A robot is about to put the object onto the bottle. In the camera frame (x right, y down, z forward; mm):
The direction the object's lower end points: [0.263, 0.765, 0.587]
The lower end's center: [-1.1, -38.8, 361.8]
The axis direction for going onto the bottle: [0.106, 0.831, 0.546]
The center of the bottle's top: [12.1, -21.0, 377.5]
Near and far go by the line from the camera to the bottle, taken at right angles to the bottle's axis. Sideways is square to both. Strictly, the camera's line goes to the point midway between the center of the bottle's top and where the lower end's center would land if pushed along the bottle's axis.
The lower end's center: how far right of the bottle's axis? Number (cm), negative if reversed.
-1.08
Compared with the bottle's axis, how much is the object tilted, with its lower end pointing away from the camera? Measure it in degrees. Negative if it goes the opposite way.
4
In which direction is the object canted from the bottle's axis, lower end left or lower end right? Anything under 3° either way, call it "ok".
right
